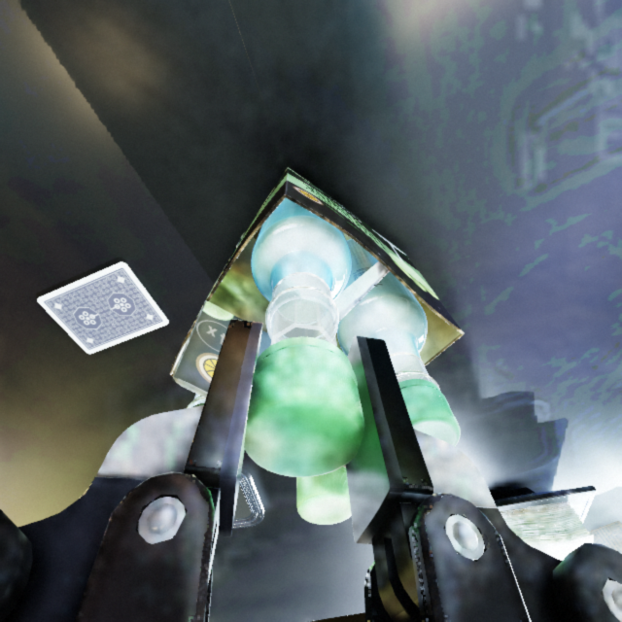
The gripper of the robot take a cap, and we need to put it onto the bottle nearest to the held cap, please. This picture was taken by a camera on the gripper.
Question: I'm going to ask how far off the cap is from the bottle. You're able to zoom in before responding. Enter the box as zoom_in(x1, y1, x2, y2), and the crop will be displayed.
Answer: zoom_in(190, 240, 430, 480)
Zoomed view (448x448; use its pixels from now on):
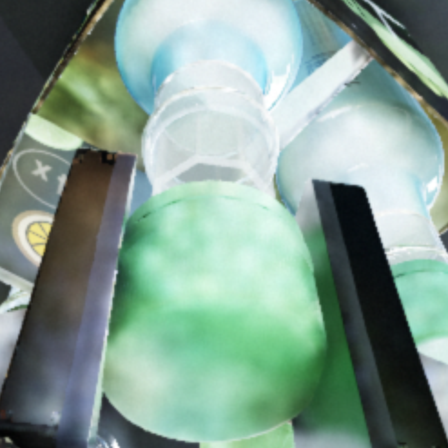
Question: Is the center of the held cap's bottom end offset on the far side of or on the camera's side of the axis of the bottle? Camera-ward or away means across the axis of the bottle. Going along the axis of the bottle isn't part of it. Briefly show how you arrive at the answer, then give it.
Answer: Leading end at [211, 256], bottle at [211, 208]
Gap along the axis ≈ 16.2 mm
Pushed straight on, it lands at [210, 186]
Its miss has a component of 22.0 px towards the camera
Scale that way ≈ 5.11 px/mm
Offset = 22.0 / 5.11 = 4.3 mm
So: camera's side
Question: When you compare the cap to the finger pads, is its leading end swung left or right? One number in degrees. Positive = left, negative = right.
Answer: 0
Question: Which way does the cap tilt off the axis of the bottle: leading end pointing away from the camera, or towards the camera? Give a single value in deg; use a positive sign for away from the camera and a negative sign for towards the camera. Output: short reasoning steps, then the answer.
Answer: If it were straight, the cap would be seen about 42° from end-on
It's seen about 42° from end-on
Its rear end leans 42 - 42 = 0°
So: 0
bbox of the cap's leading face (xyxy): [116, 179, 304, 322]
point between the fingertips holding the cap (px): [213, 219]
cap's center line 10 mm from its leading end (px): [212, 314]
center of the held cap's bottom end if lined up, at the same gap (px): [212, 280]
